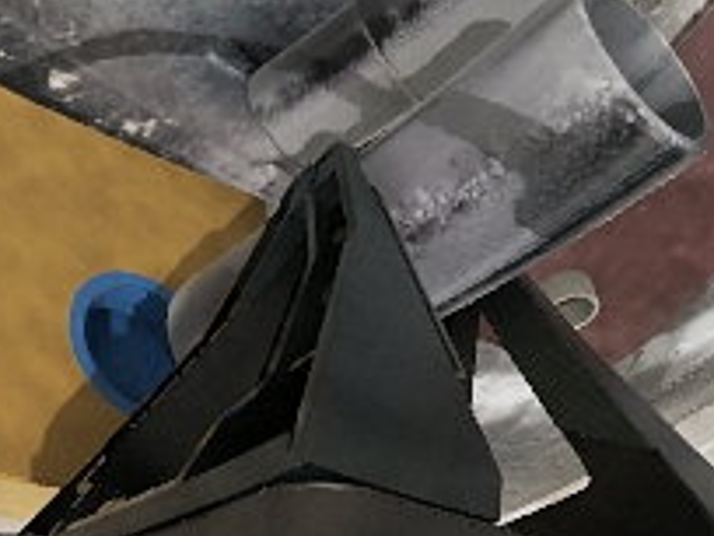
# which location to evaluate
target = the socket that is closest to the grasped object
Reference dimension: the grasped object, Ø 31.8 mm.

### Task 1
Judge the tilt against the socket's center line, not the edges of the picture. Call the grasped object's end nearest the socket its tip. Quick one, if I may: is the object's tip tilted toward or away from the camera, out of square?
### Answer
Away
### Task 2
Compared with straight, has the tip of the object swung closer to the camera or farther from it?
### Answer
farther
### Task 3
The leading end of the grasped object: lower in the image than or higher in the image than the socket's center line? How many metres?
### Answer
0.0097 m lower
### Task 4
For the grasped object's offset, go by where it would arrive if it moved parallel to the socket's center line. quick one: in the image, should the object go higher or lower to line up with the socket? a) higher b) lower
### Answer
a
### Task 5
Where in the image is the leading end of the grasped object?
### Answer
x=232, y=339
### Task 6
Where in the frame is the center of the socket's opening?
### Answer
x=147, y=346
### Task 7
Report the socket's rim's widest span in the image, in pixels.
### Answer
145
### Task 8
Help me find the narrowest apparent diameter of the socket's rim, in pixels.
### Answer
101
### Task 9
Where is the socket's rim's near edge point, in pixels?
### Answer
x=101, y=375
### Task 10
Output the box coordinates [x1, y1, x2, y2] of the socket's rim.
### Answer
[84, 284, 205, 412]
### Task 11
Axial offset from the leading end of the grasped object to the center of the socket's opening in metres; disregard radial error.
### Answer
0.0235 m
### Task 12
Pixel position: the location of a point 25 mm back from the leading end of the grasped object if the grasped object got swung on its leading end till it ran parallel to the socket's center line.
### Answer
x=308, y=284
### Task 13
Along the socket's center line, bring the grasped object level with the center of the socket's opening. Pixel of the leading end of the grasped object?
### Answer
x=170, y=380
